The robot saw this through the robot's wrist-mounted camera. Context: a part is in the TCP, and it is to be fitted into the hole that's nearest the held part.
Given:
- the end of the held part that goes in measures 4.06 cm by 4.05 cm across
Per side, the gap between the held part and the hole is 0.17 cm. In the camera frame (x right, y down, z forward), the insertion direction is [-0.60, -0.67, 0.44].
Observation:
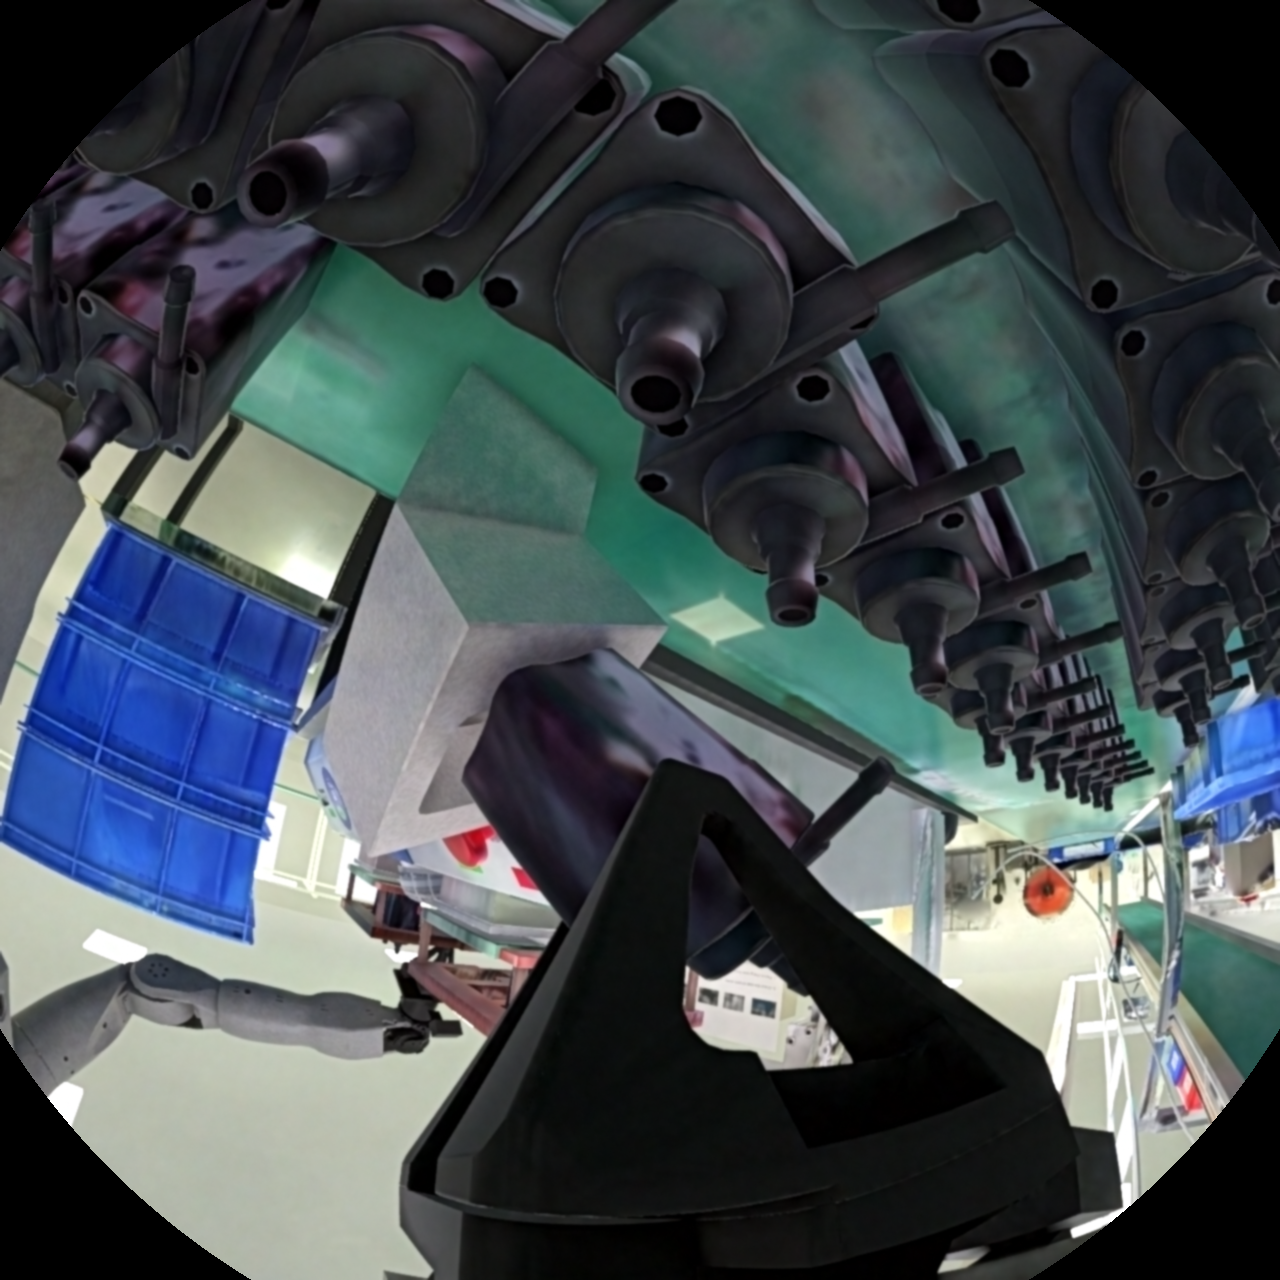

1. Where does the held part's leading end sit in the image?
(536, 714)

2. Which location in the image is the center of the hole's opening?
(503, 758)

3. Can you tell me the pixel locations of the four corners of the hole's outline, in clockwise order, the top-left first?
(464, 713), (595, 696), (531, 787), (413, 818)

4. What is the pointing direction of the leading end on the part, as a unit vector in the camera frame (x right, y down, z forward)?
[-0.69, -0.62, 0.38]

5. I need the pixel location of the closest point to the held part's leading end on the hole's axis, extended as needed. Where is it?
(510, 769)

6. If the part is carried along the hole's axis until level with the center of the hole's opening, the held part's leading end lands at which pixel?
(528, 702)

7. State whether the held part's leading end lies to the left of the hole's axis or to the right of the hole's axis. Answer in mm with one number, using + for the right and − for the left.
13.4

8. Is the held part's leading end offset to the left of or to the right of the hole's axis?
right

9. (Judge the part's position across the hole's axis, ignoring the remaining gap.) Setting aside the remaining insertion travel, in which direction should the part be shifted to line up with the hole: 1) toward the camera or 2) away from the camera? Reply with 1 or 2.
2

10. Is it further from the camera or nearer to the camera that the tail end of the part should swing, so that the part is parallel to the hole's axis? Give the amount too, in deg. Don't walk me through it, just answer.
nearer, 1.8°

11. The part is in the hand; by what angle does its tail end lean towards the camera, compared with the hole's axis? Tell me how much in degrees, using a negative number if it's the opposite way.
-1.8

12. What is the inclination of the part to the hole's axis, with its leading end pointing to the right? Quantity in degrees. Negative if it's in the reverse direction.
-7.0

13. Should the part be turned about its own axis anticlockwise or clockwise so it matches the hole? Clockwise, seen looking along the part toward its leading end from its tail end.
clockwise

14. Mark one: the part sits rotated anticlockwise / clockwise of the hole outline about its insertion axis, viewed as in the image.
anticlockwise
